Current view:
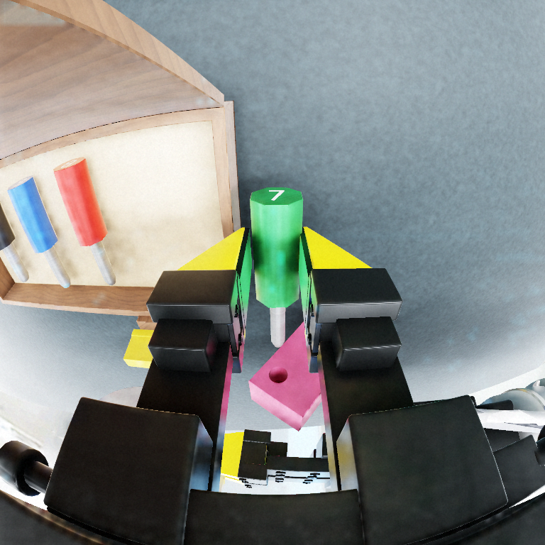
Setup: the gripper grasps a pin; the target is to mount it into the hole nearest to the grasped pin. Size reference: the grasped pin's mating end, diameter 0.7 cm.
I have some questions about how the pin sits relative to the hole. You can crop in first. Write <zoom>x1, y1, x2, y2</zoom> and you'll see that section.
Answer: <zoom>240, 290, 340, 390</zoom>
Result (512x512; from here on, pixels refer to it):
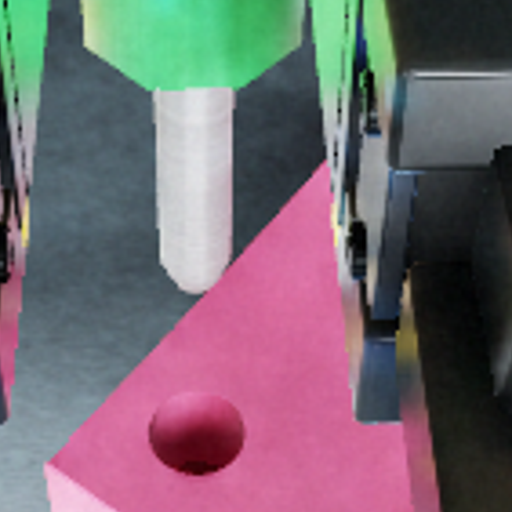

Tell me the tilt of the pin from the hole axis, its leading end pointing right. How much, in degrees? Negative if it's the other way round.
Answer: 1

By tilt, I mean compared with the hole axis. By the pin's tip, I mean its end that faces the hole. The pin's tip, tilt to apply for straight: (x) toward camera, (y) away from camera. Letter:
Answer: y

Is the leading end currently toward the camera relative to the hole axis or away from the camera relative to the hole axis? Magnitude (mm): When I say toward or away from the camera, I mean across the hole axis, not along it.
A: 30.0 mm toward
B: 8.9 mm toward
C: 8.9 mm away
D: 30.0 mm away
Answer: C

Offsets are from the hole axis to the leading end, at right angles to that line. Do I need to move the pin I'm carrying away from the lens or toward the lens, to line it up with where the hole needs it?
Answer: I need to move it toward the lens.
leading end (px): [195, 278]
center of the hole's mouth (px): [196, 432]
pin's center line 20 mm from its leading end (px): [194, 142]
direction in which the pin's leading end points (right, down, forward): [0.02, 0.81, 0.59]
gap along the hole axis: 16.9 mm
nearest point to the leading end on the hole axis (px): [199, 351]
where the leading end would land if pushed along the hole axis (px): [193, 363]
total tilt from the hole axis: 4°
